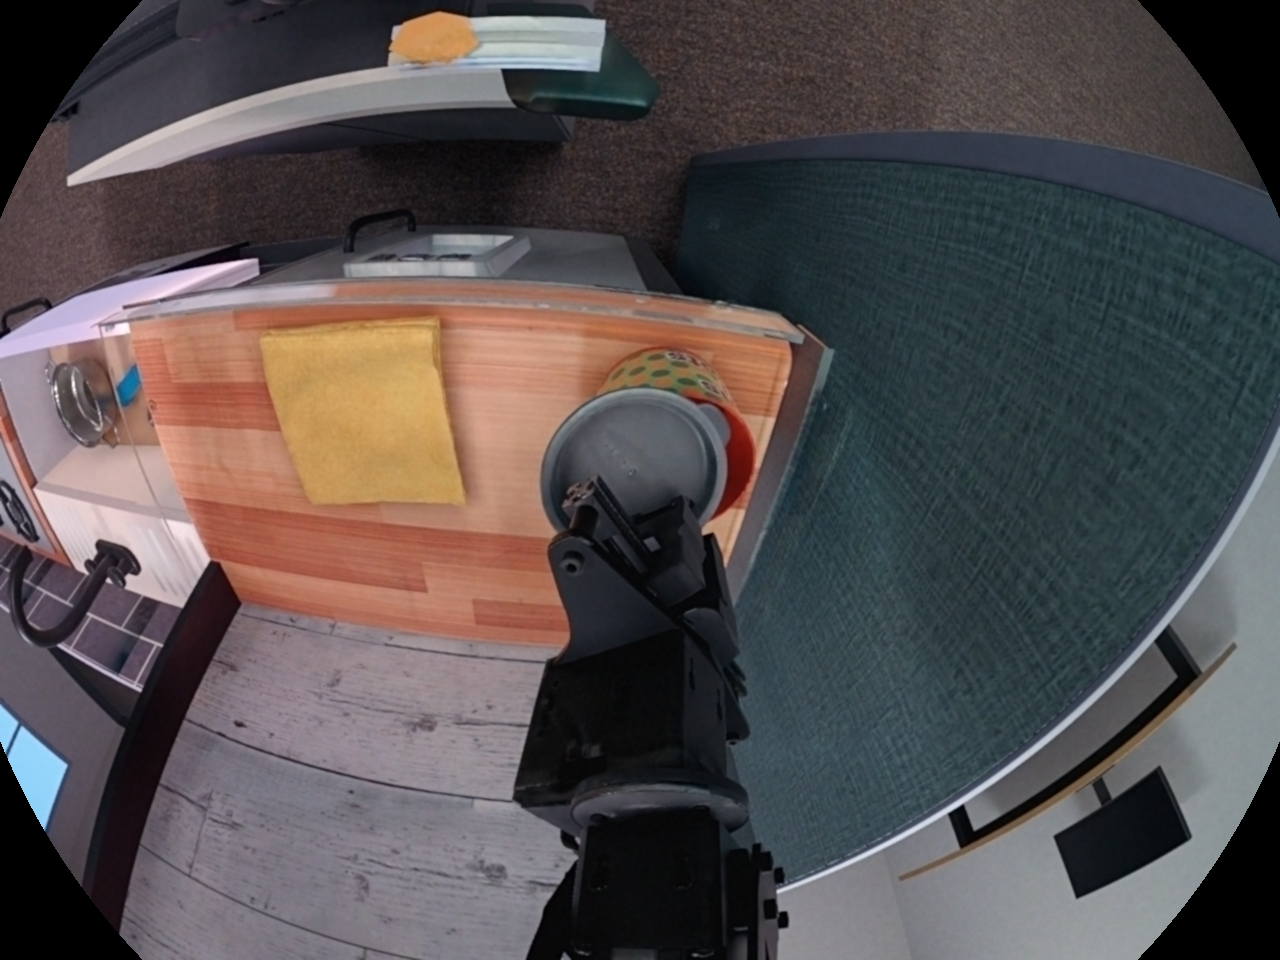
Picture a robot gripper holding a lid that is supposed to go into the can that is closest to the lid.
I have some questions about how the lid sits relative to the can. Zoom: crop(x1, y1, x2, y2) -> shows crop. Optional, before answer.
crop(360, 230, 750, 620)
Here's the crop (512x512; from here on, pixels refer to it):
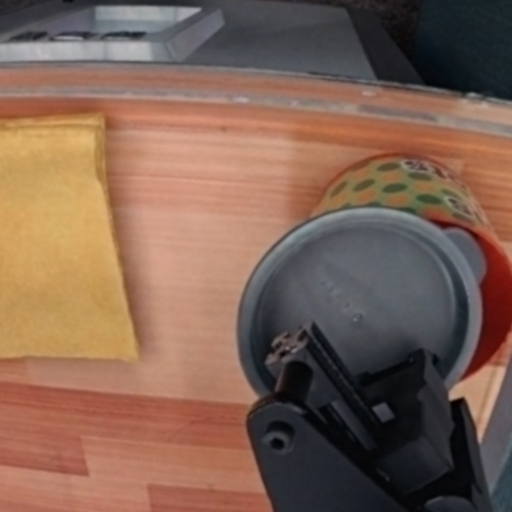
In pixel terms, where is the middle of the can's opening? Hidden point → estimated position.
(415, 314)
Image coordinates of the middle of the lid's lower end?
(358, 321)
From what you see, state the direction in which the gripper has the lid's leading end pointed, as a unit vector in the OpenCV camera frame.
[-0.23, -0.40, 0.89]
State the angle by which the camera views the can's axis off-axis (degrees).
35
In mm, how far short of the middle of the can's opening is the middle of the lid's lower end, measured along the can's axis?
12.6 mm
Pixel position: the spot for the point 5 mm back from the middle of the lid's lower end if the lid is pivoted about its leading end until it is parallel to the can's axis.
(359, 332)
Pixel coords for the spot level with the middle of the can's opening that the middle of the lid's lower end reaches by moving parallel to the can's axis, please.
(355, 296)
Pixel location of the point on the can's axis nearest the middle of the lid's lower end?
(421, 339)
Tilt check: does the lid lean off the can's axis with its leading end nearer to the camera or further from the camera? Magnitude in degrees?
9° further
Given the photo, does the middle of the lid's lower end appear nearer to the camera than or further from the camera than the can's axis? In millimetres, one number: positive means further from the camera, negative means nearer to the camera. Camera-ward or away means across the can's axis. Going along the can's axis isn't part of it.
-9.6
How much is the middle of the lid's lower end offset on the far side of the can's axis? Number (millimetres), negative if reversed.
-9.6
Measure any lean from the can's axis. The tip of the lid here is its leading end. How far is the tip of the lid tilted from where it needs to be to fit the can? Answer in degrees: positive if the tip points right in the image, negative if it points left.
-11°
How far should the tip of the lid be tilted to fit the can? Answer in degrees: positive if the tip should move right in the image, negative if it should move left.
+11°
